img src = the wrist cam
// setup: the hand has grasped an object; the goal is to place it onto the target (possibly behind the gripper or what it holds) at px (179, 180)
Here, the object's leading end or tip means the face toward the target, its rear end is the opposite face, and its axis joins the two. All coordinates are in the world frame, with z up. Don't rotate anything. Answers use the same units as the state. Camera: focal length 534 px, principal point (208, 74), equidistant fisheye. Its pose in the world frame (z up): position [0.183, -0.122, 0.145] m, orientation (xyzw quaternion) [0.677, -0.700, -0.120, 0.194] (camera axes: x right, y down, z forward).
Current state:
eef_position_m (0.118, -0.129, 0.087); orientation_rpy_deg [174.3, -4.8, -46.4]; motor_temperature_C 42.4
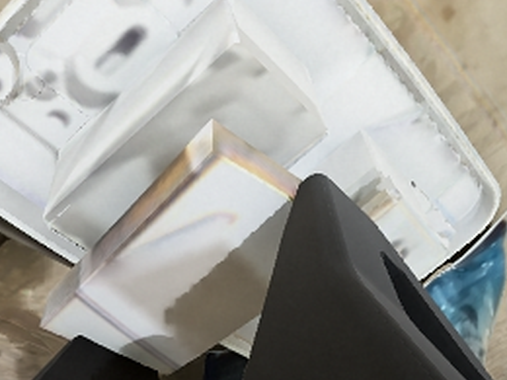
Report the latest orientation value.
[174.3, -4.8, -46.4]
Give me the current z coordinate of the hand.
0.087
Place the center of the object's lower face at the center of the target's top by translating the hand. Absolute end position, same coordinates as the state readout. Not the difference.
(0.128, -0.129, 0.078)
